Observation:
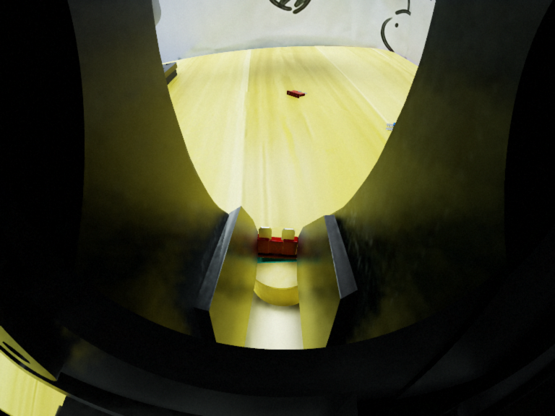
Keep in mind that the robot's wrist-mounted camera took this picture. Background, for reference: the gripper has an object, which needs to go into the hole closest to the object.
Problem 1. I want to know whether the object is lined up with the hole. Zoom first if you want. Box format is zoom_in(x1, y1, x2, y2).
zoom_in(220, 220, 340, 340)
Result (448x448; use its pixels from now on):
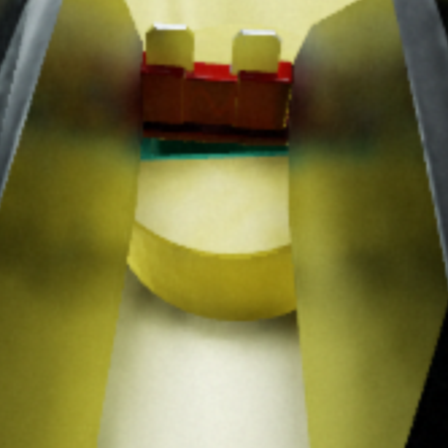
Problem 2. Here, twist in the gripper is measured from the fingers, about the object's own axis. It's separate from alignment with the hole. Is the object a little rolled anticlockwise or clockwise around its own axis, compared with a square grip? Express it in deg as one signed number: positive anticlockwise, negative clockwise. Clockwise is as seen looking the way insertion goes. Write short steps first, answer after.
Across its leading end, its midline runs from (128, 118) to (288, 128)
Square in the fingers, that would run from (128, 119) to (288, 127)
So it's rolled about 1° clockwise
Answer: -1
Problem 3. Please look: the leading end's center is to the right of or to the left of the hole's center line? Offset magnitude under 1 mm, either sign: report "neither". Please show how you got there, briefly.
Leading end at (208, 123), hole at (235, 129)
Gap along the axis ≈ 1.9 mm
Pushed straight in, it lands at (209, 132)
Its miss has a component of 26.6 px to the left
Scale that way ≈ 8.2 px/mm
Offset = 26.6 / 8.2 = 3.2 mm
Answer: Left
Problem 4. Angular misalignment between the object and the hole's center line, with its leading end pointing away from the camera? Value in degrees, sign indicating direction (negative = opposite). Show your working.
If it were straight, the object would be seen about 35° from end-on
It's seen about 31° from end-on
Its top leans 35 - 31 = 4° nearer to the camera, so its leading end points further from the camera
Answer: 4
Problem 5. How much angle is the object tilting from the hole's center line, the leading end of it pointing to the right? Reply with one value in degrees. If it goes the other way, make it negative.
-5
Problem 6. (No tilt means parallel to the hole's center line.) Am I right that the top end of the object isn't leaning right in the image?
No
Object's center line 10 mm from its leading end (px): (211, 78)
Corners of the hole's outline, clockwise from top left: (151, 110), (318, 103), (322, 149), (150, 156)
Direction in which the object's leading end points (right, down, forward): [-0.04, 0.65, 0.76]
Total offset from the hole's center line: 3.2 mm
